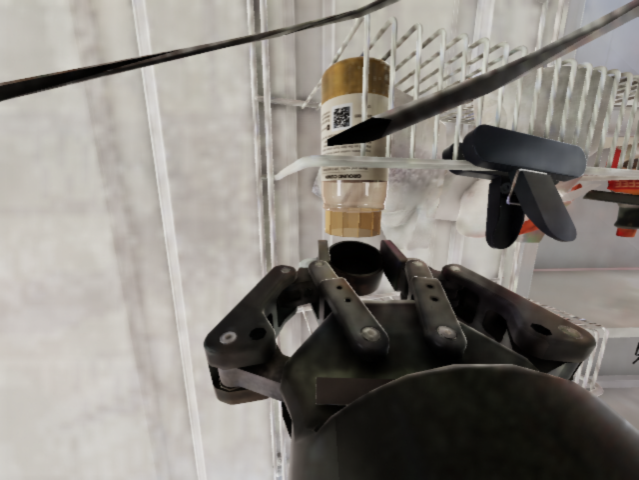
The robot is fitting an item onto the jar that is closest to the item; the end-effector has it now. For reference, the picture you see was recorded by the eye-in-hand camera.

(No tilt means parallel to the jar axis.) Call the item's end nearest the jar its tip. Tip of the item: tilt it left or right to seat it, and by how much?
Left by 5°
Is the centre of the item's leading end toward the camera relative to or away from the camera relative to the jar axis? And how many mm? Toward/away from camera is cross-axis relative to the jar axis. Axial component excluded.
Unclear from this view: probably between 3.0 mm toward and 15.0 mm away. I'd look again from closer, or from another side.
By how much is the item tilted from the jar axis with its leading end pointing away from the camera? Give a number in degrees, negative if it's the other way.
-20
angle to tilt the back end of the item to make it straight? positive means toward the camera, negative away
+20°
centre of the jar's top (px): (352, 232)
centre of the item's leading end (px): (355, 256)
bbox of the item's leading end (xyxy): [325, 240, 385, 276]
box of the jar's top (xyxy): [325, 228, 380, 237]
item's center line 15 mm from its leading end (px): (352, 272)
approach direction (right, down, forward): [0.00, -0.98, -0.21]
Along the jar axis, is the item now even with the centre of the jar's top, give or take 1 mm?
no
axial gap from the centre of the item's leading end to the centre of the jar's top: 18.7 mm
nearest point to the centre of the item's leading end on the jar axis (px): (351, 257)
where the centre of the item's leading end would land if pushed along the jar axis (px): (355, 231)
